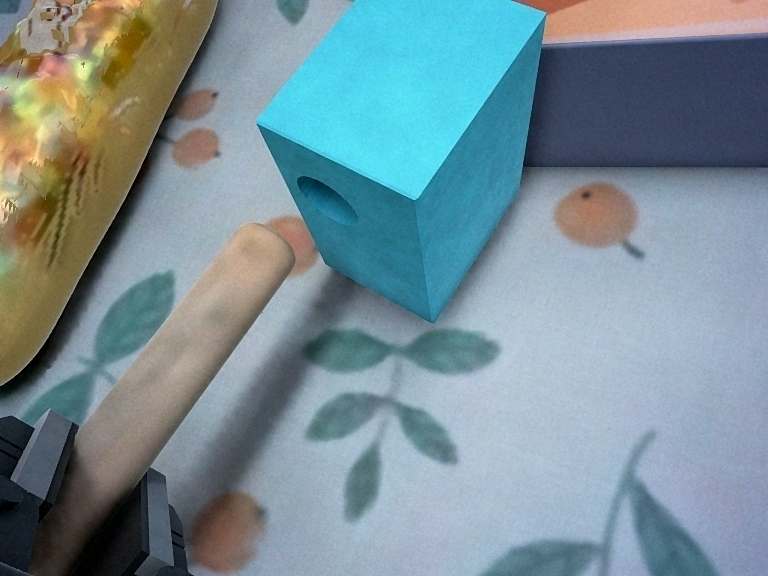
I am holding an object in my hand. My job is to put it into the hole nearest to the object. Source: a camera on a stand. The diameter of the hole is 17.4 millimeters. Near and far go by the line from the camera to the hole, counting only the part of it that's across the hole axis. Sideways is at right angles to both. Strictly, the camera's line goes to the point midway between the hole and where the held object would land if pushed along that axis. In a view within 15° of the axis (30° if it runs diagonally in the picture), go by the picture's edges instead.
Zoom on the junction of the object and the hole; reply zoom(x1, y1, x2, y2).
zoom(160, 80, 520, 440)
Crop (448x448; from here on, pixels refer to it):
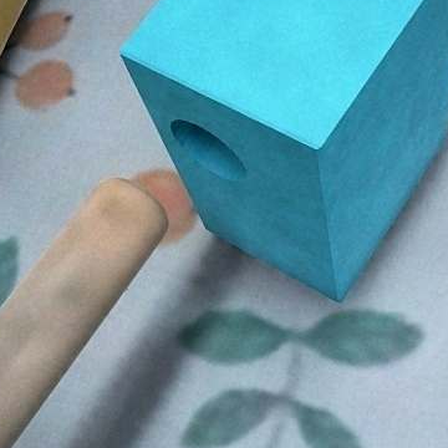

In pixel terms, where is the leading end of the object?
(144, 192)

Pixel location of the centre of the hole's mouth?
(208, 151)

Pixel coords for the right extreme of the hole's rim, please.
(245, 180)

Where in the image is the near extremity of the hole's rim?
(219, 139)

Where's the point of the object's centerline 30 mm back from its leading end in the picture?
(47, 321)

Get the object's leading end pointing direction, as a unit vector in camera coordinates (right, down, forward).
[0.51, -0.79, 0.33]

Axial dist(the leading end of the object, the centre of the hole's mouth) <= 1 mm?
No

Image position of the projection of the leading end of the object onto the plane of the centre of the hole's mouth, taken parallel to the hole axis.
(180, 145)

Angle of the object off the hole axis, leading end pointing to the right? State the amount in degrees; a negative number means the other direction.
0

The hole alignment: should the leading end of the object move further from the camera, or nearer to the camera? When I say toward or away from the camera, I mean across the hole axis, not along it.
Nearer

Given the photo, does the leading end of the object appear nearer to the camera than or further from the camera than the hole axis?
Further

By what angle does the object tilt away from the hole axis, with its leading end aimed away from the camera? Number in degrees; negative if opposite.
4

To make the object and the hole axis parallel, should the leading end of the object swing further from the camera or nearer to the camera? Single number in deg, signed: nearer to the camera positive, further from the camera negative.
4
